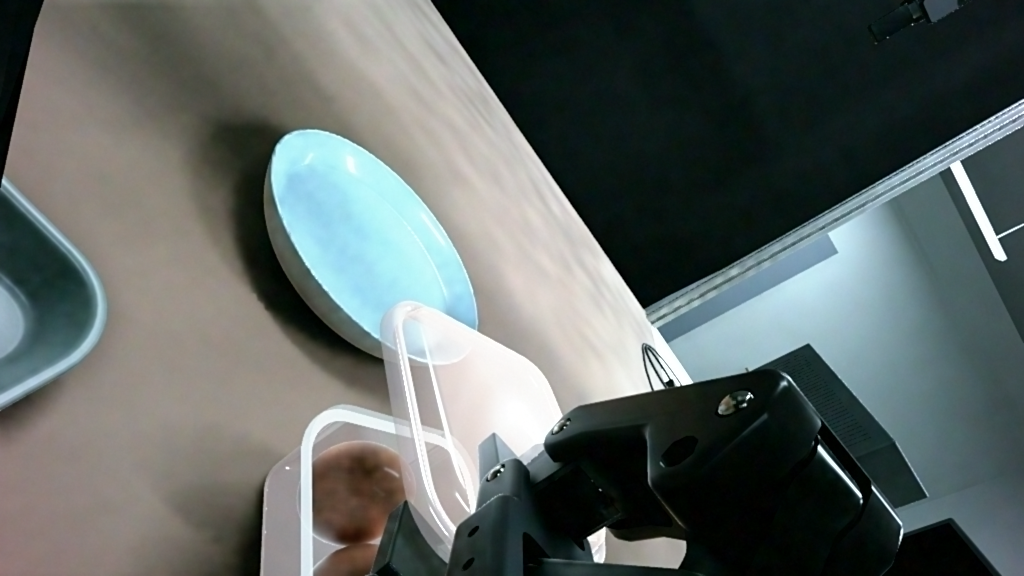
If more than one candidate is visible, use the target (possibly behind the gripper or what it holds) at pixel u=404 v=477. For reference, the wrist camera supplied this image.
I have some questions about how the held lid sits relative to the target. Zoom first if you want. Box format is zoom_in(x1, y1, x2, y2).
zoom_in(290, 156, 710, 576)
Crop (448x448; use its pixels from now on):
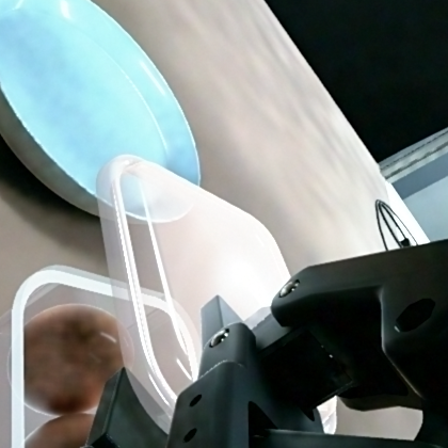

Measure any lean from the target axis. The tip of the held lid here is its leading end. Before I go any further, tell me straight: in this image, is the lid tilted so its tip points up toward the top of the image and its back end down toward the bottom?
No

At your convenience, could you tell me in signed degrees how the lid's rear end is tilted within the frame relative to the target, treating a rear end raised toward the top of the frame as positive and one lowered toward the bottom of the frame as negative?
+6°

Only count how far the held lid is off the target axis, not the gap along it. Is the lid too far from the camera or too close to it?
Too far from the camera, by 7 mm.

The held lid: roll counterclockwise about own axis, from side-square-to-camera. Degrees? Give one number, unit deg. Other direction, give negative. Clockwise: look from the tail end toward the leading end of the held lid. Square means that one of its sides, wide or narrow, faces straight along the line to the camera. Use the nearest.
-30

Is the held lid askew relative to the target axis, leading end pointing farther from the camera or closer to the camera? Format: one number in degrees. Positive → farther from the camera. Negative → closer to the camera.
0

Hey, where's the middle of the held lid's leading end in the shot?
(216, 299)

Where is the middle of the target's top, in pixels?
(122, 342)

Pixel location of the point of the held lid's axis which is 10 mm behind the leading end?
(237, 284)

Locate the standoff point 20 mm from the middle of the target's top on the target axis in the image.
(162, 321)

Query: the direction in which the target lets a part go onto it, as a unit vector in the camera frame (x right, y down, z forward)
[-0.80, 0.51, 0.32]

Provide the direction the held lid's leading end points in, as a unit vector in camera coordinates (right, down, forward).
[-0.75, 0.59, 0.29]

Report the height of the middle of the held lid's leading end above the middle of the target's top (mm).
40 mm

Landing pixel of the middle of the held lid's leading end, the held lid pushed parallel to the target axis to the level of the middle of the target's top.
(135, 342)

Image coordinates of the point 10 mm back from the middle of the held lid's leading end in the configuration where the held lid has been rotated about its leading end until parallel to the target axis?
(238, 287)

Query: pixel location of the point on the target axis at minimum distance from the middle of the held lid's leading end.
(205, 298)
